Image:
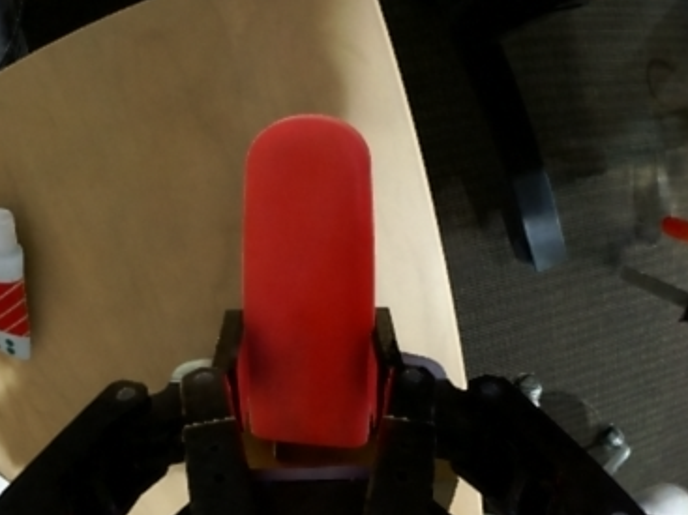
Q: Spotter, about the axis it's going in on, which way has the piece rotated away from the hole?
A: Clockwise
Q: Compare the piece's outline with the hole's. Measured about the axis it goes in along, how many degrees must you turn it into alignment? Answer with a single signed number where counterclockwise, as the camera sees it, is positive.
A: +11 degrees
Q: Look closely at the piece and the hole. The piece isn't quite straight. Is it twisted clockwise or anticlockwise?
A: clockwise
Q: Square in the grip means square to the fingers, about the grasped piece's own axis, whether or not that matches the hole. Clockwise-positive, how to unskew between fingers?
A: -9°
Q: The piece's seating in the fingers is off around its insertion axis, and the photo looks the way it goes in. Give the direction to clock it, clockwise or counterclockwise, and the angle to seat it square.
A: counterclockwise, 9°
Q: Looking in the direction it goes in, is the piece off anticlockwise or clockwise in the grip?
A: clockwise
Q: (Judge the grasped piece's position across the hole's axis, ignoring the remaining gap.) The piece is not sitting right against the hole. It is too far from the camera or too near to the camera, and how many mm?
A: Too far from the camera, by 1.8 mm.
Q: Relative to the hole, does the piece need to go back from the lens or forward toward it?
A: Forward toward the lens, 1.8 mm.
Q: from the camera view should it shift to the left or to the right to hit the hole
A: to the right
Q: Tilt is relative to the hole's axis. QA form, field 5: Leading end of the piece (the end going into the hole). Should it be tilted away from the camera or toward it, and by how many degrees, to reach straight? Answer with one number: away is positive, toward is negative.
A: 4°
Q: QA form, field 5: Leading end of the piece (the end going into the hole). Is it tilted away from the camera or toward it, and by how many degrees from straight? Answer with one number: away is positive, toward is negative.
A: -4°
